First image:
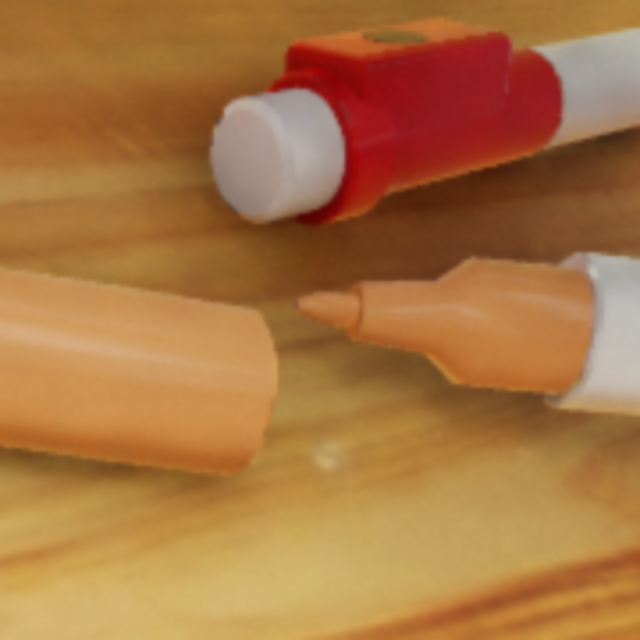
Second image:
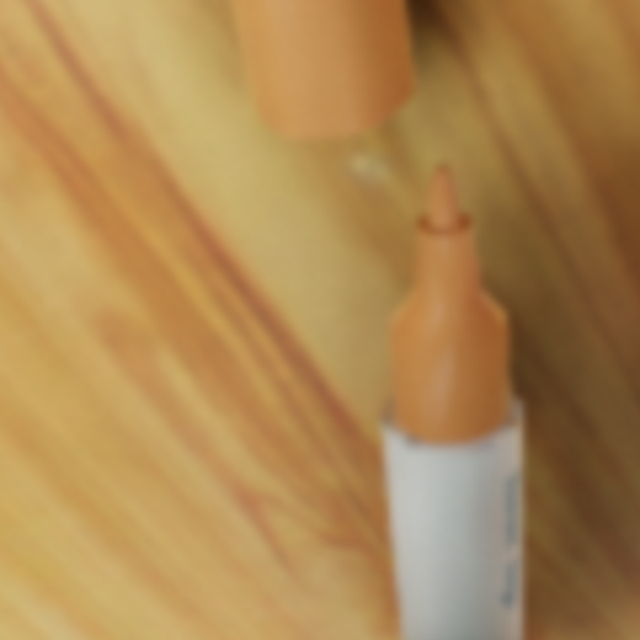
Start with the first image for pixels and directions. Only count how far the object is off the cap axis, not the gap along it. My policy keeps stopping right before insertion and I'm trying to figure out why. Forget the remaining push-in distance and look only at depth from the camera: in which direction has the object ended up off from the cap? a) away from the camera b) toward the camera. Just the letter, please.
a

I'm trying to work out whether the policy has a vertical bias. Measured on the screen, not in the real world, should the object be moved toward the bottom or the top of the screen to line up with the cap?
Bottom

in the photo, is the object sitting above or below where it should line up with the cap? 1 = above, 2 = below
1

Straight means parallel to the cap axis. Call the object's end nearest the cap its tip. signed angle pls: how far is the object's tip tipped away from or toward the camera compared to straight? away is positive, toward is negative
+8°

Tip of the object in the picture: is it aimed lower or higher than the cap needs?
lower
